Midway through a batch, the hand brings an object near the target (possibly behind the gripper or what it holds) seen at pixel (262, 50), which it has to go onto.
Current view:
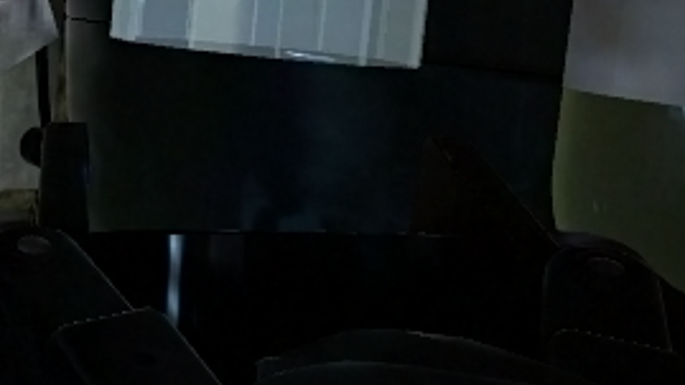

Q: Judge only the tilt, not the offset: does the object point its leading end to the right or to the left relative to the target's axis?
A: Left
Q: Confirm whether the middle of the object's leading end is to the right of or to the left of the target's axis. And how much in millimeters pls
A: 3.8 mm right
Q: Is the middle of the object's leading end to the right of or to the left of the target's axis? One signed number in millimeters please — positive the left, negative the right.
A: -3.8
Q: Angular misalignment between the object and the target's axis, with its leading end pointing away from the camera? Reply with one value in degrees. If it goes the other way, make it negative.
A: 13
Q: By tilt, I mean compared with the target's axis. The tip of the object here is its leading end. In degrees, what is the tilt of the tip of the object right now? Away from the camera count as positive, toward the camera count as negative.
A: +13°
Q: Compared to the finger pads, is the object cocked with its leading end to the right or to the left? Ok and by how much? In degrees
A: 0°
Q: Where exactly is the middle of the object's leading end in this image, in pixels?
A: (268, 234)
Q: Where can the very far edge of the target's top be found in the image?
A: (264, 46)
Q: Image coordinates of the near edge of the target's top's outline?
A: (260, 56)
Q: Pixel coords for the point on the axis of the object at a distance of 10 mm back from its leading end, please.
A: (270, 303)
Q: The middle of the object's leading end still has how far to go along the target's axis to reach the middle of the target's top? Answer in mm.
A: 26.6 mm
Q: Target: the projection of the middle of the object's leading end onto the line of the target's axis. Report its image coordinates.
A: (246, 213)
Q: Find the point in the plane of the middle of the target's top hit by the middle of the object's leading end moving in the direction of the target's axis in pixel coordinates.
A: (287, 56)
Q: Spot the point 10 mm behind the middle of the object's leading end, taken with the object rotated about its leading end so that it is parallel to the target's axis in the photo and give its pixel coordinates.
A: (261, 300)
